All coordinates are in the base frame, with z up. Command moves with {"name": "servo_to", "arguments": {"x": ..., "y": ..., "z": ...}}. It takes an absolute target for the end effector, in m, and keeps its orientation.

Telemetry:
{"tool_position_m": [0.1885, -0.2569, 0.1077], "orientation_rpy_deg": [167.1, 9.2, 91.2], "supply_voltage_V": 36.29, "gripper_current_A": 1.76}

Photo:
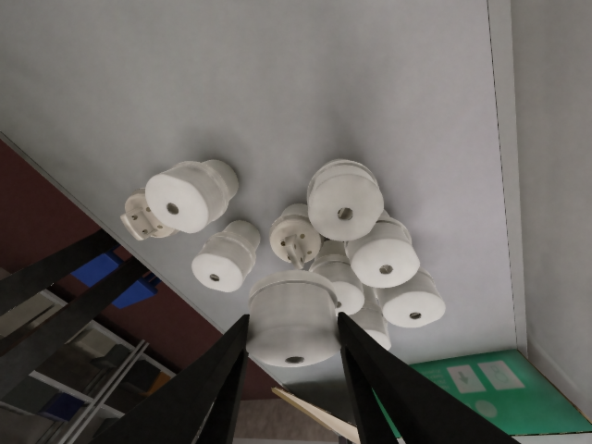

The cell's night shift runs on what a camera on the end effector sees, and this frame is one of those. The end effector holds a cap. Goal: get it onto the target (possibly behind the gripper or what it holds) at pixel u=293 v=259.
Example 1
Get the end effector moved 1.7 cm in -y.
{"name": "servo_to", "arguments": {"x": 0.1885, "y": -0.2739, "z": 0.1077}}
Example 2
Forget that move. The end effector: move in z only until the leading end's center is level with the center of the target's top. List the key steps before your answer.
Now at [0.1885, -0.2569, 0.1077]
Move by [0.0000, 0.0000, -0.0330]
x: 0.1885 + 0.0000 = 0.1885
y: -0.2569 + 0.0000 = -0.2569
z: 0.1077 - 0.0330 = 0.0747
Final answer: {"name": "servo_to", "arguments": {"x": 0.1885, "y": -0.2569, "z": 0.0747}}
